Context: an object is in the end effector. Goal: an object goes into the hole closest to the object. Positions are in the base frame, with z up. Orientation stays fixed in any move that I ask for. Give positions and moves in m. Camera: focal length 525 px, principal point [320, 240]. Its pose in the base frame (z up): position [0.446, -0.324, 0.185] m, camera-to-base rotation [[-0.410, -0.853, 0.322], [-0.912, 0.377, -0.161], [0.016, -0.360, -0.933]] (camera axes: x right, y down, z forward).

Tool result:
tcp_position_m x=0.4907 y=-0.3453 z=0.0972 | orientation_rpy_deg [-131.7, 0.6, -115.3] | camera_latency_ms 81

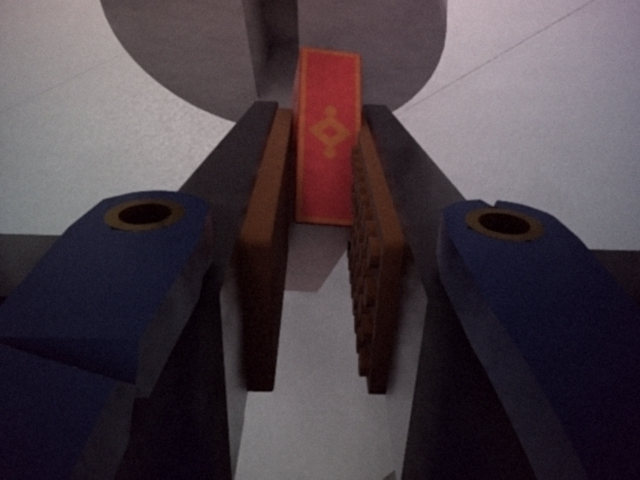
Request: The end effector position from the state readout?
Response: x=0.4907 y=-0.3453 z=0.0972
